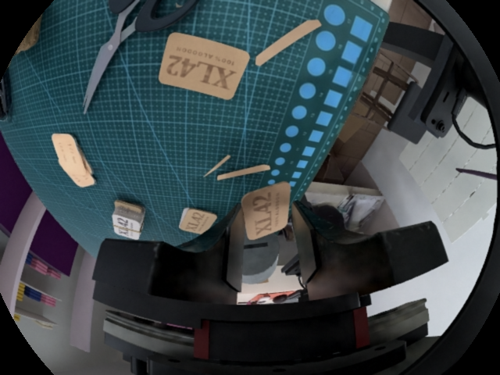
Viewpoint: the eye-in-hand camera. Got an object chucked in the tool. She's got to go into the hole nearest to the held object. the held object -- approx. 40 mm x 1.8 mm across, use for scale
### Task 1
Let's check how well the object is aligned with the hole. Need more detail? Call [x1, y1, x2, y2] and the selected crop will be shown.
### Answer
[190, 180, 310, 300]
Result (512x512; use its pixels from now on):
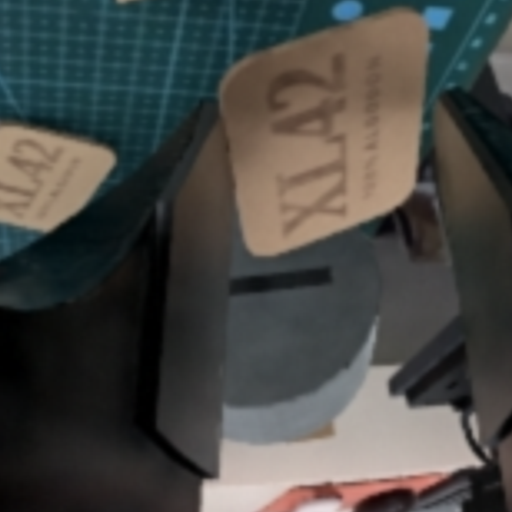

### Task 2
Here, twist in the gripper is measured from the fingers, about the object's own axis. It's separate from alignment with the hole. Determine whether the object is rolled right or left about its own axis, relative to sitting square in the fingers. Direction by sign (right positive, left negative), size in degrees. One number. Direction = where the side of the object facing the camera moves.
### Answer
22

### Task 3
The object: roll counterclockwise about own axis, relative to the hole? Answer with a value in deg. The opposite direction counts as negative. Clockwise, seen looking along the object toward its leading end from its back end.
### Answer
16

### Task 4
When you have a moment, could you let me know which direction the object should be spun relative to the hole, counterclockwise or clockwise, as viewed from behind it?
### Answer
Clockwise

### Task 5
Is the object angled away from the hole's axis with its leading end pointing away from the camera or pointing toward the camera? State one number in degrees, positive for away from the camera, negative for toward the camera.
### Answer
-7

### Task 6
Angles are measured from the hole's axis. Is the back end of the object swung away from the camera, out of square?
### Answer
Yes

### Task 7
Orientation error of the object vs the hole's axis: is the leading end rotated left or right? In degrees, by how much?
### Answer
0 deg

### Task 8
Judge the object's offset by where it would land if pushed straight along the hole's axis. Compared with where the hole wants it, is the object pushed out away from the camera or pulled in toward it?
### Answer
Pulled in
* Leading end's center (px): (332, 230)
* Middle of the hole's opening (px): (251, 284)
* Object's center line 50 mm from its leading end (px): (327, 71)
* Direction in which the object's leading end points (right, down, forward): [0.09, 0.74, 0.66]
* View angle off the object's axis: 34 deg
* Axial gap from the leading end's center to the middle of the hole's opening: 0.0348 m
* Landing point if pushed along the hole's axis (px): (331, 290)
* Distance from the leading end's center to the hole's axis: 0.0211 m
